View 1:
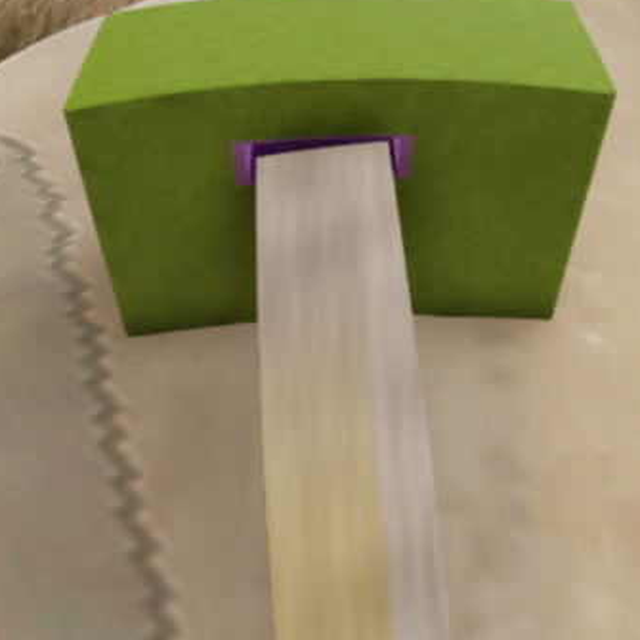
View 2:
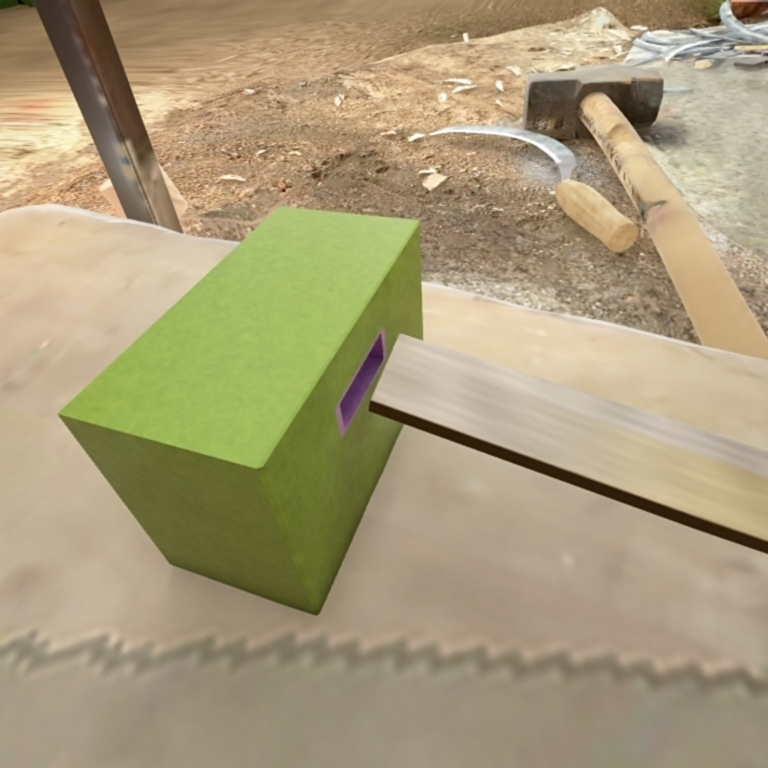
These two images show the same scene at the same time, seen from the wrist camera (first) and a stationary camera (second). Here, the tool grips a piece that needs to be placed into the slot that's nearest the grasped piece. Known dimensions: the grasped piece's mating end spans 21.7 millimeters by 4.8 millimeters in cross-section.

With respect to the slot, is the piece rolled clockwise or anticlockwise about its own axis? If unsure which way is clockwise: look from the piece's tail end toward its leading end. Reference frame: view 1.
anticlockwise

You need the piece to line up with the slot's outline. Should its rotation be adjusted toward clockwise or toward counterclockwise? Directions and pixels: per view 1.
It should be adjusted toward clockwise.

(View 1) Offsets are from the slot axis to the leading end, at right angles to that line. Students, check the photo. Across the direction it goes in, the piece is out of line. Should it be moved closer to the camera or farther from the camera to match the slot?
Farther

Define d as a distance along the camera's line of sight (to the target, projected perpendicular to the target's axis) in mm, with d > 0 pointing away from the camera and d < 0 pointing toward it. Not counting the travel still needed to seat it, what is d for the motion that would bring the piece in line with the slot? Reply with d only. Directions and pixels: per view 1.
4.1

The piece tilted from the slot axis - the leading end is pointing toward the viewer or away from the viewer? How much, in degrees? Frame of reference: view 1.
13° toward
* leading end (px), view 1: (323, 156)
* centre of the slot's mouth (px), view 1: (322, 158)
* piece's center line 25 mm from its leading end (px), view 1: (330, 264)
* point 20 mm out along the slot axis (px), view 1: (322, 220)
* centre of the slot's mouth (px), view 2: (363, 379)
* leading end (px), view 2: (384, 370)
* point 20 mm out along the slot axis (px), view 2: (445, 395)
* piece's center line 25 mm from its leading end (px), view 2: (489, 406)
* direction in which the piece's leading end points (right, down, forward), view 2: [-0.94, -0.32, 0.10]
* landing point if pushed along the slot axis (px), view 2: (362, 366)
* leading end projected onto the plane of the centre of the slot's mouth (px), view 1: (323, 140)
